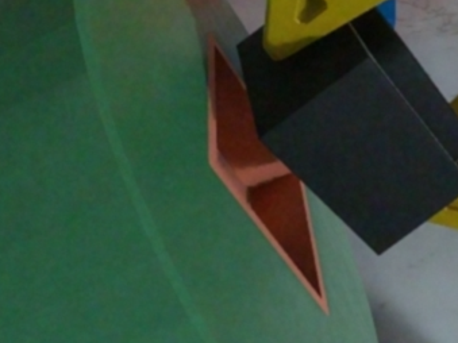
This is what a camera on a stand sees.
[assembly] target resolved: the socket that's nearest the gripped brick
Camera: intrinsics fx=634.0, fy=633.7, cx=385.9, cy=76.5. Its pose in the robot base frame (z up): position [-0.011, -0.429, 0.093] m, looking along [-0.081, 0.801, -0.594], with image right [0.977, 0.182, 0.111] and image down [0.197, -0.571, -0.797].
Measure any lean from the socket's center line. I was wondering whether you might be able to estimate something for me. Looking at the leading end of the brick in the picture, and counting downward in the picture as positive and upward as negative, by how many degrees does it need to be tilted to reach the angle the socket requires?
-11°

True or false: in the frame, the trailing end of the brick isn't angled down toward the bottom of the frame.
True

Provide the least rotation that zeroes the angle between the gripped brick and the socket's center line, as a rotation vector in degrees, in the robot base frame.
[-2, 10, -6]

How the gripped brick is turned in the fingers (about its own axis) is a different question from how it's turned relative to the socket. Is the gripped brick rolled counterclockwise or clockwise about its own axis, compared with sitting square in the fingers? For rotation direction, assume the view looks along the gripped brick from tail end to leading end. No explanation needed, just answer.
counterclockwise

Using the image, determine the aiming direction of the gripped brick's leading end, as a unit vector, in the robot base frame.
[-0.67, -0.46, -0.59]

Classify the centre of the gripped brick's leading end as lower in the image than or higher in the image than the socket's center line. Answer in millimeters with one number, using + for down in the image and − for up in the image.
-0.4

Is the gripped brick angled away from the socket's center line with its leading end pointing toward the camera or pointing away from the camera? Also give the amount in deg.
2 deg away

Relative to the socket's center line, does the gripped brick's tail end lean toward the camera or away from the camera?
toward

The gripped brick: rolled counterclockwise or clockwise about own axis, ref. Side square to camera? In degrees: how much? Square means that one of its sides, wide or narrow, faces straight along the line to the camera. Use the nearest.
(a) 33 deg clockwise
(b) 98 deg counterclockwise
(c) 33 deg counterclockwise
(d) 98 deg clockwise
c

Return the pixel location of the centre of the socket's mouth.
(266, 167)

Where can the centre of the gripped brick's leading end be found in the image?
(304, 146)

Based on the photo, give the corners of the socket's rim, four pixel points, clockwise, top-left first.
(214, 43), (297, 168), (322, 300), (216, 164)

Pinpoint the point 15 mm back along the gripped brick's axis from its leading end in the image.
(374, 93)

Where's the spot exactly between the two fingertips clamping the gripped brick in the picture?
(317, 129)

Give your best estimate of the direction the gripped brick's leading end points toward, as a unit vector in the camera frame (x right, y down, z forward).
[-0.80, 0.60, 0.04]

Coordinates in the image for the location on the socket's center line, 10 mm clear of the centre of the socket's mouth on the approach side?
(319, 141)

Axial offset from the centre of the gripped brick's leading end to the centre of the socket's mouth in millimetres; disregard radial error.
7.4 mm

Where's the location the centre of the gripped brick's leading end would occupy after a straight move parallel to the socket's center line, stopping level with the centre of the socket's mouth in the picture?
(265, 164)

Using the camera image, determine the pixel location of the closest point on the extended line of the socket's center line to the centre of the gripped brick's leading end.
(305, 148)
